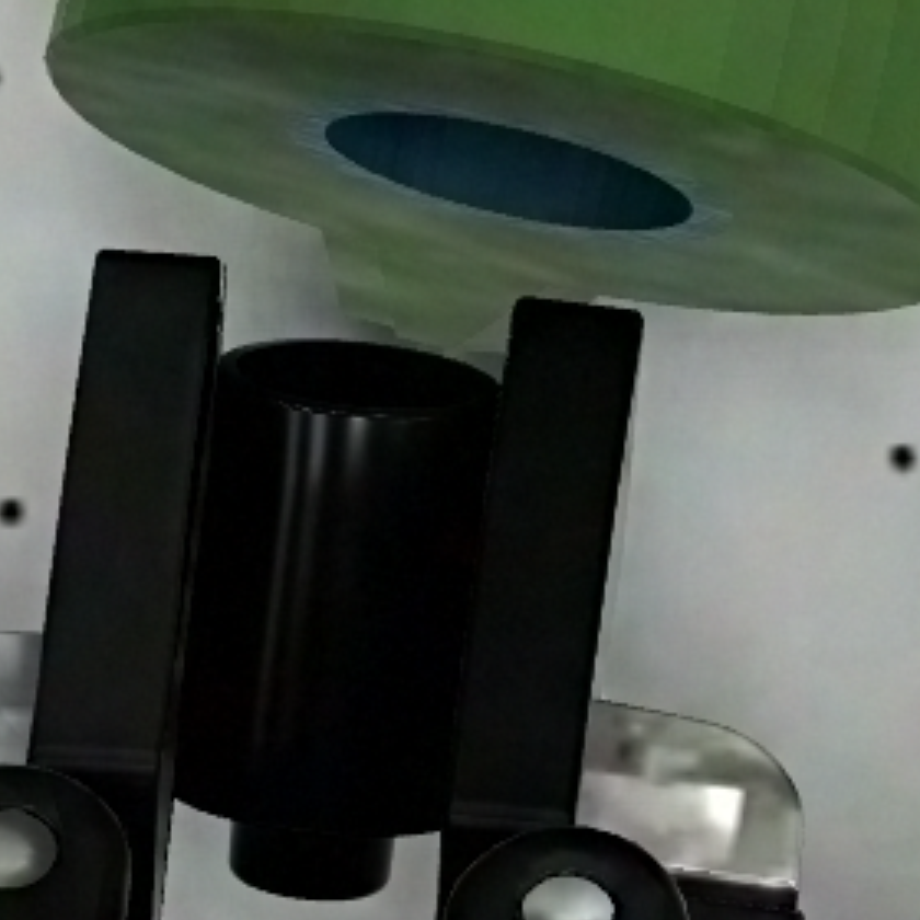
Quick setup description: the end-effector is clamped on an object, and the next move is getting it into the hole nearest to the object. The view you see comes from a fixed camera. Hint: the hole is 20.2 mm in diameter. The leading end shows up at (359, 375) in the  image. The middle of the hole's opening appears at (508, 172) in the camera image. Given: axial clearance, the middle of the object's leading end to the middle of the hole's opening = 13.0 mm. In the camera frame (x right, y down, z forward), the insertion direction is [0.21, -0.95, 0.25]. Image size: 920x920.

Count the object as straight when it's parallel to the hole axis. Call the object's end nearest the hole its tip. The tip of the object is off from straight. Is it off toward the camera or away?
toward
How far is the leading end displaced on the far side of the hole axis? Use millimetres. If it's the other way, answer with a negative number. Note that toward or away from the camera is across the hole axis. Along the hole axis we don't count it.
-1.3
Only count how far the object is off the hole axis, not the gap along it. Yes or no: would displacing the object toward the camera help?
No
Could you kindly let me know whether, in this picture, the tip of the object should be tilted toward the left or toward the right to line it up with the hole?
The tip should be tilted toward the right.
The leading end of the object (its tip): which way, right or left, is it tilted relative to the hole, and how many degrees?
Left, 6.6°
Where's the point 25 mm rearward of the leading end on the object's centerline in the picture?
(313, 825)
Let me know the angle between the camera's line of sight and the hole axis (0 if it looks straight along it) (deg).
76.7°
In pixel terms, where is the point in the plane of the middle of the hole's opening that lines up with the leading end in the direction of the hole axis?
(412, 144)
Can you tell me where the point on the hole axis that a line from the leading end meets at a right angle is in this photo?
(456, 402)
